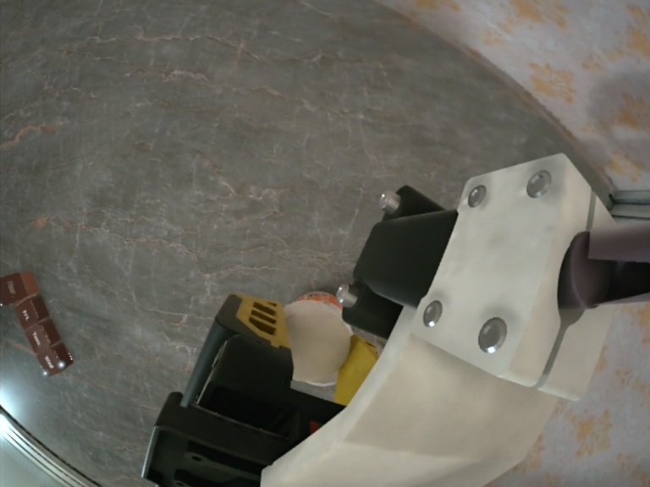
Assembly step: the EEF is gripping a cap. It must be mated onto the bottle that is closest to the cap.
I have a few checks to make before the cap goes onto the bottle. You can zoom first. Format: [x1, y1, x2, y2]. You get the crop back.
[200, 270, 400, 470]
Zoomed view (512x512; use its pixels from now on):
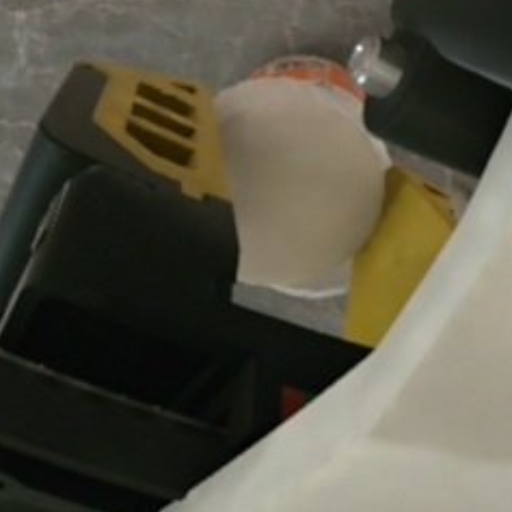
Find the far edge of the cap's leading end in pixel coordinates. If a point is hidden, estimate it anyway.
(279, 253)
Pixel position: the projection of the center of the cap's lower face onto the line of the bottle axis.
(319, 254)
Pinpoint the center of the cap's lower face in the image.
(272, 169)
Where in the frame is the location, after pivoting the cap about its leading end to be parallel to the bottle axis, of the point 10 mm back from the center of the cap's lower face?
(272, 189)
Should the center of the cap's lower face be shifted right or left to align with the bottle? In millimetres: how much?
8.8 mm right
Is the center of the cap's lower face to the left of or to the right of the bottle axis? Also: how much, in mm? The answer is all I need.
8.8 mm left
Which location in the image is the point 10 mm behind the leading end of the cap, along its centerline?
(279, 189)
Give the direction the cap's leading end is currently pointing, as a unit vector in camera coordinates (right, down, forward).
[-0.21, -0.12, 0.97]
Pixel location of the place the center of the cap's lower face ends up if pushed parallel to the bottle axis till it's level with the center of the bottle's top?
(271, 154)
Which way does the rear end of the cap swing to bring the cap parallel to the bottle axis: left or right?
left
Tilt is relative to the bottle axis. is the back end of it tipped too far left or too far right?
right
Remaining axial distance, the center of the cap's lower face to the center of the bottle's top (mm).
8.6 mm
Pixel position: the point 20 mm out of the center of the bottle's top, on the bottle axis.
(323, 281)
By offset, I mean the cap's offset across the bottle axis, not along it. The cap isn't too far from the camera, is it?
No, it isn't.
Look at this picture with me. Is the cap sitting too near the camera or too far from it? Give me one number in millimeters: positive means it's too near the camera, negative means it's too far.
+21.7 mm
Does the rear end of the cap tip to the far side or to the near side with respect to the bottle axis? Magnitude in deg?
0.6 deg to the far side
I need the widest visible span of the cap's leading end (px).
196
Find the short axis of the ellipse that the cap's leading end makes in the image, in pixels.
176
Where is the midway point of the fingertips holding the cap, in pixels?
(287, 148)
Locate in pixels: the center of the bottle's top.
(317, 236)
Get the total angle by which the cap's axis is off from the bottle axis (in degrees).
8.3
